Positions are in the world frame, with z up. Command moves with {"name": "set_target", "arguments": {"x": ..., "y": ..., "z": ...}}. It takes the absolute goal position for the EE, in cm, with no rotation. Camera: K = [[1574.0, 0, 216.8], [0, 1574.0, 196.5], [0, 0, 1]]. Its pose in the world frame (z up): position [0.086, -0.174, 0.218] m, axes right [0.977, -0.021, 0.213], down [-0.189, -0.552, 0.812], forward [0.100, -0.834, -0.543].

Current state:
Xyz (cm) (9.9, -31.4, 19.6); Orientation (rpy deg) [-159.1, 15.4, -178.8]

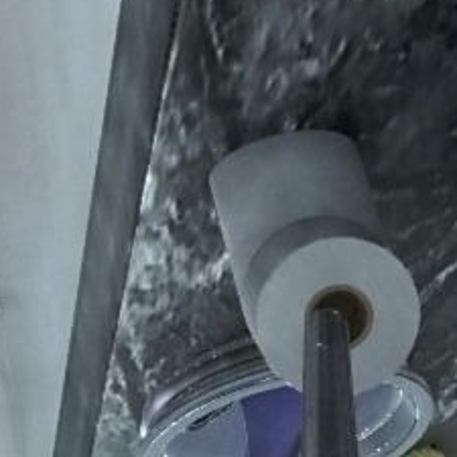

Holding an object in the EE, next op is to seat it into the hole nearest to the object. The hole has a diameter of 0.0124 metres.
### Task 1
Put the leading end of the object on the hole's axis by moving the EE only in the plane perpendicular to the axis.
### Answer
{"name": "set_target", "arguments": {"x": 10.3, "y": -31.4, "z": 19.6}}
